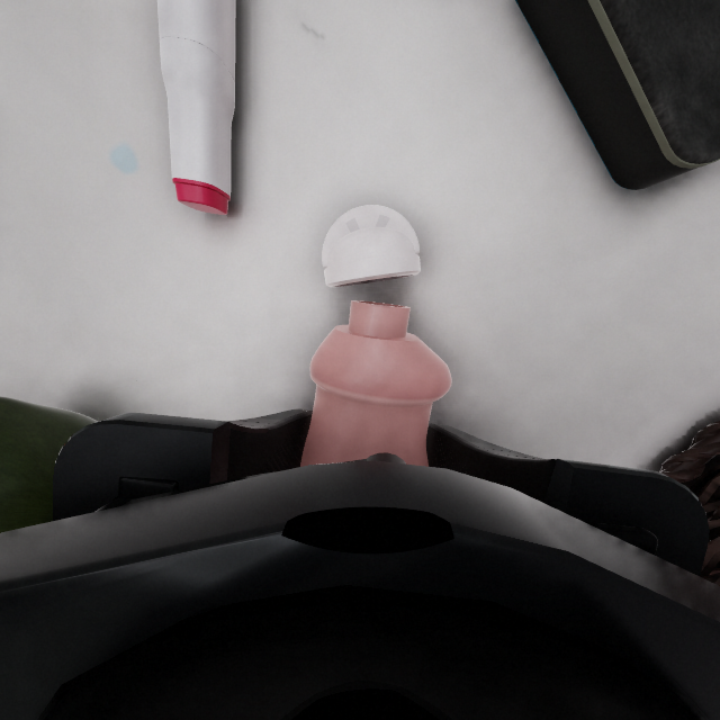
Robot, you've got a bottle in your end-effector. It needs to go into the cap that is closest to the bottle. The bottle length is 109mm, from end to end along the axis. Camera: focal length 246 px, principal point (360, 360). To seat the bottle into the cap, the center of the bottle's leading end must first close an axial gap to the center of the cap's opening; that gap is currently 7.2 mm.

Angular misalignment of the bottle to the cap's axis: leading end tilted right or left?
Right
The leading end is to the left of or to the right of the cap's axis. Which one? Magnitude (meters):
0.0016 m right
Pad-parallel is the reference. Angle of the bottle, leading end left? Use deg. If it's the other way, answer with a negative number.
-1
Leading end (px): (380, 303)
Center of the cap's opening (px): (372, 281)
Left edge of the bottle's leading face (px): (351, 300)
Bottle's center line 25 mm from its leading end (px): (370, 377)
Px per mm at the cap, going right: 3.3
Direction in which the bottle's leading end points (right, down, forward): [0.11, -0.96, -0.27]
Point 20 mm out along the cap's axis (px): (380, 344)
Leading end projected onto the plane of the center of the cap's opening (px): (378, 280)
